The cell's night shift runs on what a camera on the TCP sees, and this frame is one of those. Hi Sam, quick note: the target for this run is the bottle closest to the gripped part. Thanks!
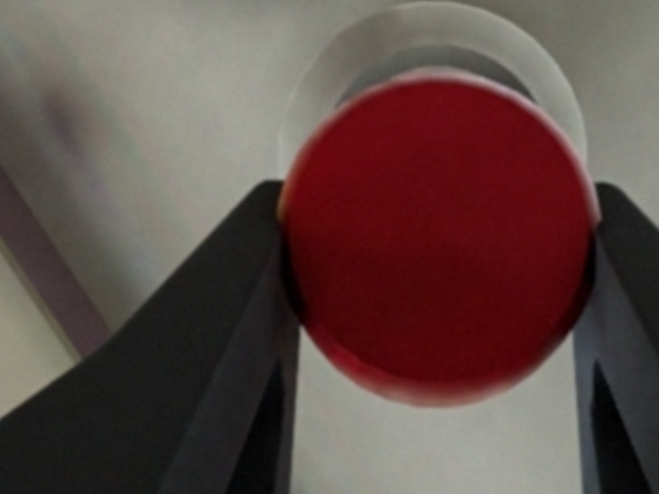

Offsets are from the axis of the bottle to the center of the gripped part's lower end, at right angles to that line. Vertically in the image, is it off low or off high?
Low
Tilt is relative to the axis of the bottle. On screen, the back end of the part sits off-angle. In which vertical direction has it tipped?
Up
